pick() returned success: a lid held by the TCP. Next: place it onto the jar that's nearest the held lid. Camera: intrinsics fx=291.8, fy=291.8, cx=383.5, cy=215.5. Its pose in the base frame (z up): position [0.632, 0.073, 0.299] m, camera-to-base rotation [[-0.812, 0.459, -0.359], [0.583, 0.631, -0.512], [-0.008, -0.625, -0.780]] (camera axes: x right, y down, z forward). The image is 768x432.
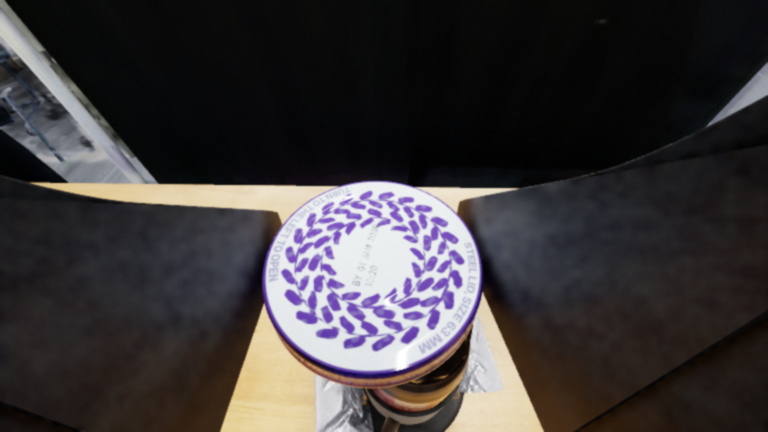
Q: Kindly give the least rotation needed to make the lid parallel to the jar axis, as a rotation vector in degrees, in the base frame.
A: [-1, 0, 0]
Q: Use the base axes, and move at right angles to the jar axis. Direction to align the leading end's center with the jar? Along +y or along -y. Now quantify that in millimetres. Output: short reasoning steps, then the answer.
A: Move right ≈ 20.0 mm, along [-0.73, 0.69, 0.00]
Move to the far side ≈ 14.4 mm, along [-0.69, -0.73, 0.00]
y: 20.0 × 0.69 + 14.4 × -0.73 = 3.3 mm
Answer: 3.3 mm +y
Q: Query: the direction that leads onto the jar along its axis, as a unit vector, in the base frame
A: [0.00, 0.00, -1.00]
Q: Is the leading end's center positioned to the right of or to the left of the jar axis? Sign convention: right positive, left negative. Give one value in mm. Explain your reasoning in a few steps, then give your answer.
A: Leading end at (373, 270), jar at (418, 319)
Gap along the axis ≈ 79.5 mm
Pushed straight on, it lands at (379, 341)
Its miss has a component of 36.7 px left
Scale that way ≈ 1.83 px/mm
Offset = 36.7 / 1.83 = 20.1 mm
Answer: -20.1
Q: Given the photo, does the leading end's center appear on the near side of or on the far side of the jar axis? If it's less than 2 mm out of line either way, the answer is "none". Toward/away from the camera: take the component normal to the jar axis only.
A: Near side
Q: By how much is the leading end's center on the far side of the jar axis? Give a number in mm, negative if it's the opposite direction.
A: -14.4
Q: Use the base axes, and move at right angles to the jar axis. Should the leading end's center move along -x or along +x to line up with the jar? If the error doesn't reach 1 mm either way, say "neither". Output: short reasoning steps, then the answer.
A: Move right ≈ 20.0 mm, along [-0.73, 0.69, 0.00]
Move to the far side ≈ 14.4 mm, along [-0.69, -0.73, 0.00]
x: 20.0 × -0.73 + 14.4 × -0.69 = -24.5 mm
Answer: -x
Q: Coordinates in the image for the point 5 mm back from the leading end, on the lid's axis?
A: (373, 262)
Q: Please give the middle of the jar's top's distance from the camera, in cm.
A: 17.5 cm
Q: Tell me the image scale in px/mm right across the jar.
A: 1.8
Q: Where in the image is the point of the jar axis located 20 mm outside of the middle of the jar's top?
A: (421, 306)
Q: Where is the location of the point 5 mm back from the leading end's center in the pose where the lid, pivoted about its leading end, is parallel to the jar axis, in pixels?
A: (373, 262)
